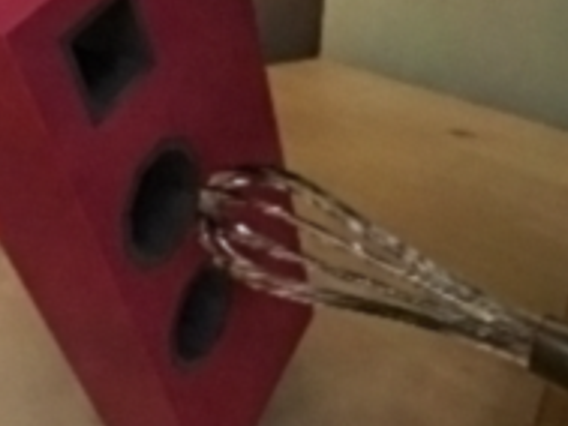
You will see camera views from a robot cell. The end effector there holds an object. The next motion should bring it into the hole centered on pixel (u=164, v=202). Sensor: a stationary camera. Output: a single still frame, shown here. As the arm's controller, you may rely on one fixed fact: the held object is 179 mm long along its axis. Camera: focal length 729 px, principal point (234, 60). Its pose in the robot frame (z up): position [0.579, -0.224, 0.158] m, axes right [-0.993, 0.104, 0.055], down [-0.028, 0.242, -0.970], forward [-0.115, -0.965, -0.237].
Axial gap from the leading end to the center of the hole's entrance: 16 mm
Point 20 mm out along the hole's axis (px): (252, 231)
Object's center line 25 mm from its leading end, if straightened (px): (339, 242)

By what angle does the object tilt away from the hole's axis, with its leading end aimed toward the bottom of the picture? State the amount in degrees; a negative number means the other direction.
-4.8

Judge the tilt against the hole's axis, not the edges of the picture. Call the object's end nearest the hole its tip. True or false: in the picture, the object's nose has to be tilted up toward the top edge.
False

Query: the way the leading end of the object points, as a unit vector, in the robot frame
[0.75, -0.66, 0.06]

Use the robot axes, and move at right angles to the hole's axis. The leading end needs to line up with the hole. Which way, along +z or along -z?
-z

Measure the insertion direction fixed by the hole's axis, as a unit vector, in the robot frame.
[0.80, -0.60, 0.00]

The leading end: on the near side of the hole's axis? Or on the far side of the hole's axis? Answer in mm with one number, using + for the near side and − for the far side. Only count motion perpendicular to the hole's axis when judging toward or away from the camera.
13

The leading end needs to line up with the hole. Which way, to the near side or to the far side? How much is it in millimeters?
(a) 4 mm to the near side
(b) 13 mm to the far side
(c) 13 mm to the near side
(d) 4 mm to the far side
b
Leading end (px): (204, 199)
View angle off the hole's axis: 58.1°

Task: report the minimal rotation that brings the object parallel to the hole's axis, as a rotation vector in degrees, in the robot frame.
[2, 3, 4]
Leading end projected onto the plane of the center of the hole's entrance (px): (132, 176)

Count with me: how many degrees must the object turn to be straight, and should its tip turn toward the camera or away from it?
1.9 degrees, toward the camera.

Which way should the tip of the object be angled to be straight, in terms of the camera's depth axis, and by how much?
Toward the camera, 1.9°
